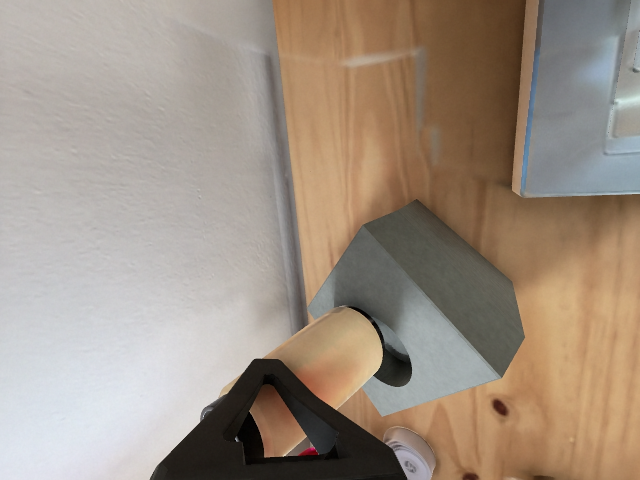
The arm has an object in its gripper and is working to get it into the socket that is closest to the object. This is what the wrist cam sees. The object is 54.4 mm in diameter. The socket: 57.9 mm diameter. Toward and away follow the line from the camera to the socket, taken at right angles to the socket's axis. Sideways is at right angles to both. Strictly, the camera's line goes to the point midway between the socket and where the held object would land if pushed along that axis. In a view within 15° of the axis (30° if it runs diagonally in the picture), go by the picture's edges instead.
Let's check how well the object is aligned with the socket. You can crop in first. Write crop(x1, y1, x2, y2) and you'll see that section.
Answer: crop(70, 150, 400, 480)
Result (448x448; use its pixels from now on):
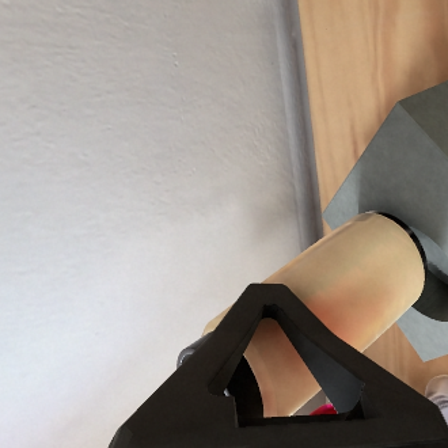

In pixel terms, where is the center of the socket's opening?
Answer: (417, 272)

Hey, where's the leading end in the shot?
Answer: (384, 256)

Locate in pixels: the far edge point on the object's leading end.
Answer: (359, 278)

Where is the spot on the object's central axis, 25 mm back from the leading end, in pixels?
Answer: (359, 276)

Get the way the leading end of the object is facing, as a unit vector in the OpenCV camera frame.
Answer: [0.61, -0.14, 0.78]

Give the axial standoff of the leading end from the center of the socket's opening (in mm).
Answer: 9.2 mm

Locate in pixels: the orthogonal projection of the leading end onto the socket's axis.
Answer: (406, 281)

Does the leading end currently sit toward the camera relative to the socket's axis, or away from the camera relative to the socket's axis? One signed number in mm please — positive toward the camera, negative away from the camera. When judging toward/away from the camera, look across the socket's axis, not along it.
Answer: -2.3

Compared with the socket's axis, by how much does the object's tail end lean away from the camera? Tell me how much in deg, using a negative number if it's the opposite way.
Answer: -16

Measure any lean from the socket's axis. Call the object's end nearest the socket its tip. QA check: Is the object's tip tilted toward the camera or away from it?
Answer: The tip is tilted 16° away from the camera.
